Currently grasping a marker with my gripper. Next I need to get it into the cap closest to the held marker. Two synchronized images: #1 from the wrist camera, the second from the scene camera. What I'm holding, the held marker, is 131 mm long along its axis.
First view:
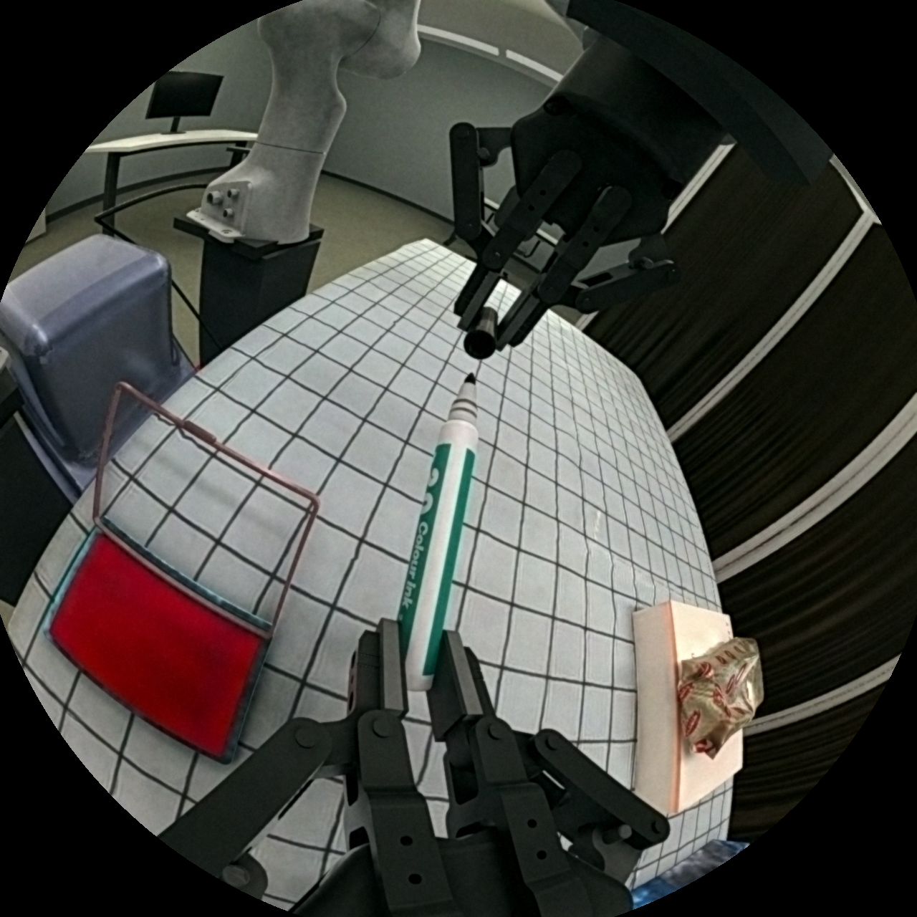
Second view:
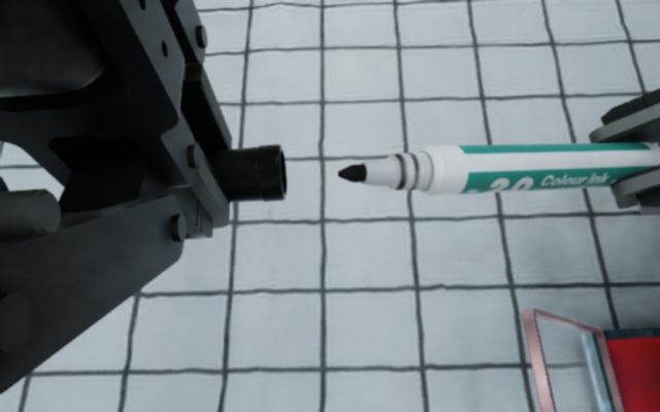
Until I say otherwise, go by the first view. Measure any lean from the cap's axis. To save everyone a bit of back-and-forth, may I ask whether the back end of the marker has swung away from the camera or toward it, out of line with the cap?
Away
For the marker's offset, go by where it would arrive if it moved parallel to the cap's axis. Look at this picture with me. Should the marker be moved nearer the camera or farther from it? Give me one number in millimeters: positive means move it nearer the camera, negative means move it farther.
+7.4 mm
